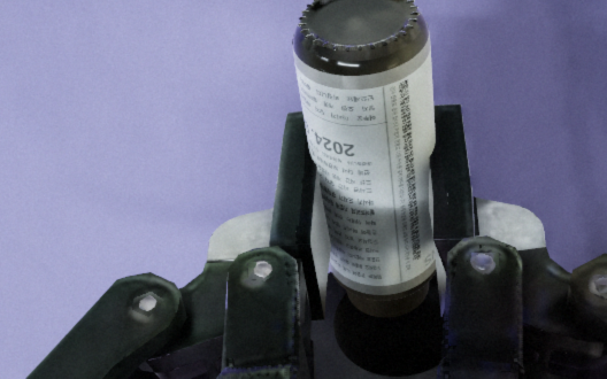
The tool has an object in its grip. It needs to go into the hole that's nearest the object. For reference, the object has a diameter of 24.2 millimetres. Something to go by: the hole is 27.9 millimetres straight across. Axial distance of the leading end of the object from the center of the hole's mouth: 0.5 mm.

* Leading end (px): [387, 284]
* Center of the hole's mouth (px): [399, 319]
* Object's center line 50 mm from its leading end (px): [368, 106]
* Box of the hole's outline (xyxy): [333, 268, 465, 376]
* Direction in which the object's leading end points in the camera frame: [0.10, 0.78, 0.61]
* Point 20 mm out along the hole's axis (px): [390, 256]
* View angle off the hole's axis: 37.7°
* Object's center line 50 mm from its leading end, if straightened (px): [362, 109]
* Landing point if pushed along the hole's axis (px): [387, 285]

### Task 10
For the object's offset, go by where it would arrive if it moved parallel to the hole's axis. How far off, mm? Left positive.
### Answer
1 mm

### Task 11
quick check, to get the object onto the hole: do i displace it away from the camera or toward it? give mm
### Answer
toward the camera, 9 mm

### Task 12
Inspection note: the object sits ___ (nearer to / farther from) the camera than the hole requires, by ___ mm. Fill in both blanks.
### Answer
Farther from, 9 mm

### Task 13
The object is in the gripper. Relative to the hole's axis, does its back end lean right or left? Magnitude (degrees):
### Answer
Right, 1.2°

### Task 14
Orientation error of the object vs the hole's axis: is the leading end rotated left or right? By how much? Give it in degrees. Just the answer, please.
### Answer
Left, 1.2°
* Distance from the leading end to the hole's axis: 10 mm
